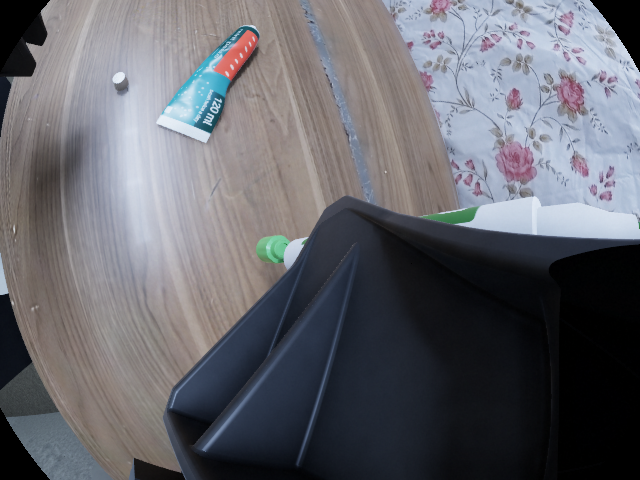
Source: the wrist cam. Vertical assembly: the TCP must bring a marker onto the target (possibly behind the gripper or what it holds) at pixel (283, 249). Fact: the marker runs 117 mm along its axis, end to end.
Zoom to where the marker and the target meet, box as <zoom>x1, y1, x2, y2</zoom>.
<zoom>230, 220, 330, 320</zoom>
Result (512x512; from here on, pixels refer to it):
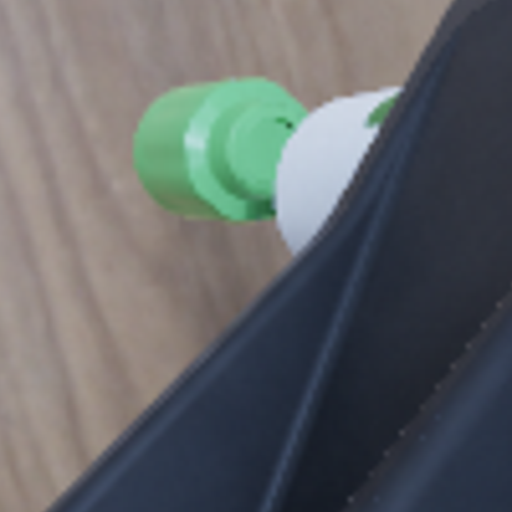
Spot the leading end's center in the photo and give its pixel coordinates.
(362, 194)
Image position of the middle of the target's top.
(273, 149)
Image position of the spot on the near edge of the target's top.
(228, 149)
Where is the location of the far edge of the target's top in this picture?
(318, 150)
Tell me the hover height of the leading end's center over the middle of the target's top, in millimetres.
30.6
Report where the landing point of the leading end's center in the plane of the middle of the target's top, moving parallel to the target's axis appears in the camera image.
(241, 189)
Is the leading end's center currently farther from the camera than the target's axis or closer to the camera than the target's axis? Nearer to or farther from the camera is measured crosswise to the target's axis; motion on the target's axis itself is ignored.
Closer
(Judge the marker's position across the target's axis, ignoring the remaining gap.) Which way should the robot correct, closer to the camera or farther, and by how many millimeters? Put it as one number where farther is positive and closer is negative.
+3.8 mm
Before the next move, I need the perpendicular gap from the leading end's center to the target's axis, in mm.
5.8
